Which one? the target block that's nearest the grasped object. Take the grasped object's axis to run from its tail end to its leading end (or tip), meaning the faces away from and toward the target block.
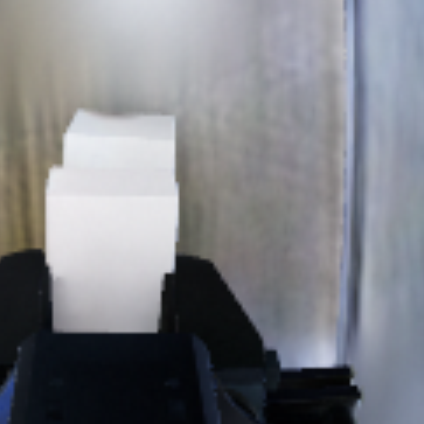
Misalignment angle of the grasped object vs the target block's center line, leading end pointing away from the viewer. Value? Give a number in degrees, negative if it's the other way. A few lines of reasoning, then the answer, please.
If it were straight, the grasped object would be seen about 25° from end-on
It's seen about 33° from end-on
Its tail end leans 33 - 25 = 8° away from the viewer, so its leading end points toward the viewer
Final answer: -8
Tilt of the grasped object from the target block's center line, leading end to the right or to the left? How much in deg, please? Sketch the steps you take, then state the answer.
Leading end at (108, 271)
10 mm back along its center line: (108, 293)
If it were straight, that would be at (105, 288)
The difference has a component of 4.0 px to the right
At about 4.21 px/mm, that's 4.0 / 4.21 = 1.0 mm
Its tail end leans asin(1.0 / 10) = 6° that way, so its leading end points to the left
Final answer: Left, 6 deg
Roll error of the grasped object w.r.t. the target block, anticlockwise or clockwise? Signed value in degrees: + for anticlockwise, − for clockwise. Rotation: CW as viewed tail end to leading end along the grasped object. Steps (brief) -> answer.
Across its leading end, its midline runs from (50, 269) to (166, 271)
Matched to the target block, that would run from (50, 268) to (166, 273)
So it's rolled about 2° anticlockwise
Final answer: 2
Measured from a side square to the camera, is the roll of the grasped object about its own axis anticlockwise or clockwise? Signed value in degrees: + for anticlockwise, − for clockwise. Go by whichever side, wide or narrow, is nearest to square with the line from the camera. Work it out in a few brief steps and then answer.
Across its leading end, its midline runs from (50, 269) to (166, 271)
Square to the camera, that would run from (50, 271) to (166, 270)
So it's rolled about 2° clockwise
Final answer: -2
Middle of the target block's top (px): (114, 241)
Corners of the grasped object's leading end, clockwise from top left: (50, 165), (173, 167), (159, 360), (51, 358)
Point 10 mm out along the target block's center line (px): (111, 255)
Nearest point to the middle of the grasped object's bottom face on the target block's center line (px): (109, 270)
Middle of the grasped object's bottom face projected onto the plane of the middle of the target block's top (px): (113, 241)
